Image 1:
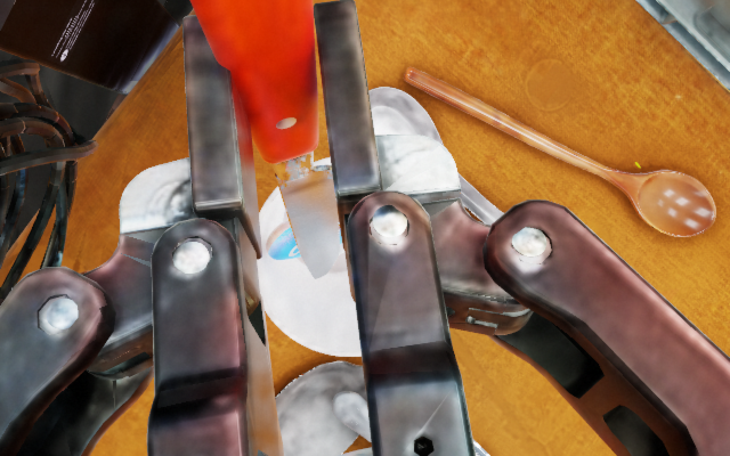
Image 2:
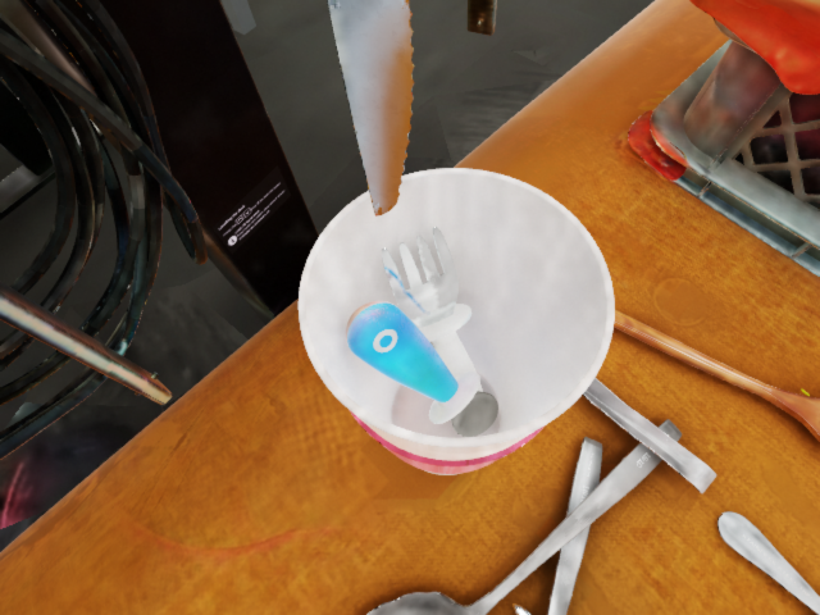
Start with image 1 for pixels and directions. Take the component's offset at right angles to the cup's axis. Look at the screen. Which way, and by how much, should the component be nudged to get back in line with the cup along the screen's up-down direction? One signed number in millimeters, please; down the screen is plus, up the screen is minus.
-2.6 mm
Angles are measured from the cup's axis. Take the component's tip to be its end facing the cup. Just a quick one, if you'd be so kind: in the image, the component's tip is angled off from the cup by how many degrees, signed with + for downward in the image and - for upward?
+23°
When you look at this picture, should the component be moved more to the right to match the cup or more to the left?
right
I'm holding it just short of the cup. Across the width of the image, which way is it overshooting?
To the left.
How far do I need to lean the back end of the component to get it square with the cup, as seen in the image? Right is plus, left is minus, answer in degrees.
4°
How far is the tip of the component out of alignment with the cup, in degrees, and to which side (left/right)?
4 degrees, right
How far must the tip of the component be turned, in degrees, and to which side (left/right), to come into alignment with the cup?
4 degrees, left
